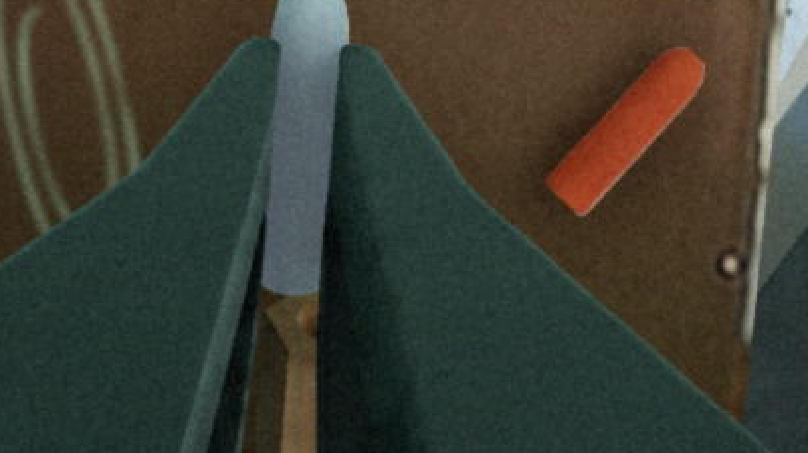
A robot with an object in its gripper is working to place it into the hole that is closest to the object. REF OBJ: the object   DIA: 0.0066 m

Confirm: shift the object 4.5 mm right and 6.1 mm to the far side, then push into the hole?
No. Swing the object's back end 7° to the near side, pivoting on its leading end. Then make that move, and push it straight in.

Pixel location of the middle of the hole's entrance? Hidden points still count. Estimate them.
(336,320)

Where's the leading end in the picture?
(291,280)

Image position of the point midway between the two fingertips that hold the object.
(305,97)

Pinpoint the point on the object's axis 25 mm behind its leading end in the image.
(311,19)

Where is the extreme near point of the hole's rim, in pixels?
(334,344)

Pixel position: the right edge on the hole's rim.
(374,323)

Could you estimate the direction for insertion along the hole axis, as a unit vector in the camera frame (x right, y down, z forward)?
[-0.09, 0.93, 0.36]

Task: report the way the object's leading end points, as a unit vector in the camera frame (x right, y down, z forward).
[-0.08, 0.97, 0.24]

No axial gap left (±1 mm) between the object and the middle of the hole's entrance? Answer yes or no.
no

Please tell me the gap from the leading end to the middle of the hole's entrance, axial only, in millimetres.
8.3 mm

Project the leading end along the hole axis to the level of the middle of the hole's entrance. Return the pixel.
(285,356)
